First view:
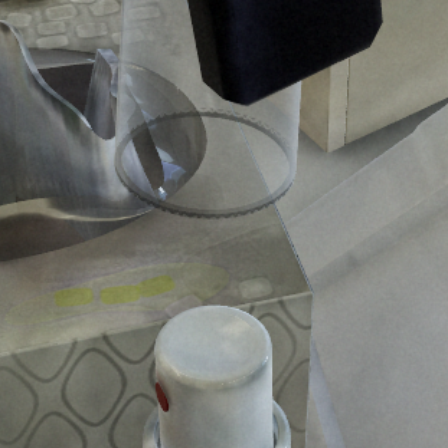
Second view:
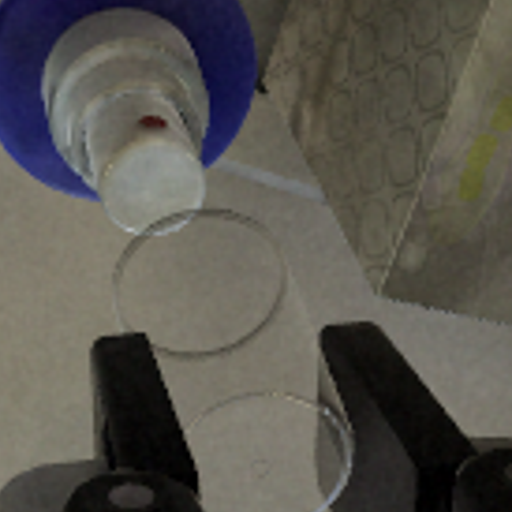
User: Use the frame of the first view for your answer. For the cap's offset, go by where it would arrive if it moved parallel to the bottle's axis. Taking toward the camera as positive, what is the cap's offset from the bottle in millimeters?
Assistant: -3.0 mm
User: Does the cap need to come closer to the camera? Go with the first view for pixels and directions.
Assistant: Yes.
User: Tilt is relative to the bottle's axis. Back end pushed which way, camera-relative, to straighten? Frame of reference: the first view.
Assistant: Toward the camera.
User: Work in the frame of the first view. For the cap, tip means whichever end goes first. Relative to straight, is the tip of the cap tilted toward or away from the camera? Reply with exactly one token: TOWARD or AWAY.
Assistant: TOWARD
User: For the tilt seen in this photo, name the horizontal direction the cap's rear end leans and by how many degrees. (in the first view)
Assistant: Right, 4.1°
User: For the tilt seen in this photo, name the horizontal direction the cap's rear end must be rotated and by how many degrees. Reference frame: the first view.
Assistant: Left, 4.1°
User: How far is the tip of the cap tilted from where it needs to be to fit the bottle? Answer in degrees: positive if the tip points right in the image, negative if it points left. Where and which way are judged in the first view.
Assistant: -4.1°
